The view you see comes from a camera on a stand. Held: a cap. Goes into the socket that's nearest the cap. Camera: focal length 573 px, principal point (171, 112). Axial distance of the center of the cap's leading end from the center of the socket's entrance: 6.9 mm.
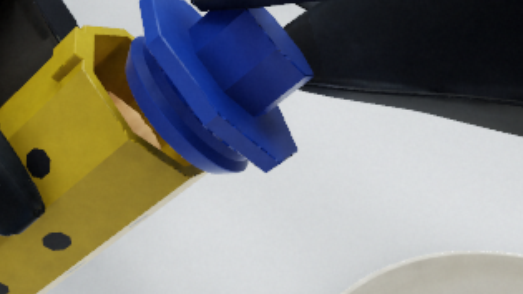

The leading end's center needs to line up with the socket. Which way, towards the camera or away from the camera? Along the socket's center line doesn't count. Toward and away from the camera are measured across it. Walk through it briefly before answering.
Leading end at (178, 113), socket at (154, 96)
Gap along the axis ≈ 6.9 mm
Pushed straight in, it lands at (158, 130)
Its miss has a component of 18.3 px towards the camera
Scale that way ≈ 1.67 px/mm
Offset = 18.3 / 1.67 = 11.0 mm
Final answer: away

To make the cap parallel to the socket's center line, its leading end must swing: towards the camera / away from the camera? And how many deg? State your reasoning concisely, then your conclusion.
Leading end at (178, 113)
20 mm back along its center line: (244, 58)
If it were straight, that would be at (244, 59)
The difference has a component of 0.9 px away from the camera
At about 1.13 px/mm, that's 0.9 / 1.13 = 0.8 mm
Its rear end leans asin(0.8 / 20) = 2° that way, so its leading end points towards the camera
Final answer: away, 2 degrees
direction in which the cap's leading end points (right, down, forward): [-0.72, 0.60, 0.36]
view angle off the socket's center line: 67 degrees
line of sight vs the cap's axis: 70 degrees
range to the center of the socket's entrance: 14.6 cm
